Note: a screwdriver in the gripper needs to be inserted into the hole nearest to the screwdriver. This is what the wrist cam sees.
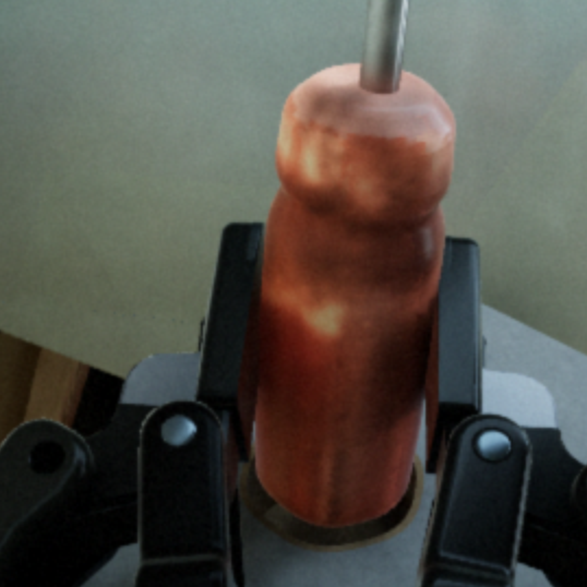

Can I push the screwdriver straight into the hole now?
Yes. It's lined up and straight, so push it straight in.
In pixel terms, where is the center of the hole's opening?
(332, 476)
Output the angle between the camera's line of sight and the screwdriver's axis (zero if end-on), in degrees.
39°
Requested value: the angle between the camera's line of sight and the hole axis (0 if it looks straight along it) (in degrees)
40°
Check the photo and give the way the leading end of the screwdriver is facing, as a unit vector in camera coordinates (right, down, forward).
[-0.11, 0.70, 0.70]
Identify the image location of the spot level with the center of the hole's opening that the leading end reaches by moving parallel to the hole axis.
(333, 475)
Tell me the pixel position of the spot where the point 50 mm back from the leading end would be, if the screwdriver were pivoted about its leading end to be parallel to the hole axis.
(348, 283)
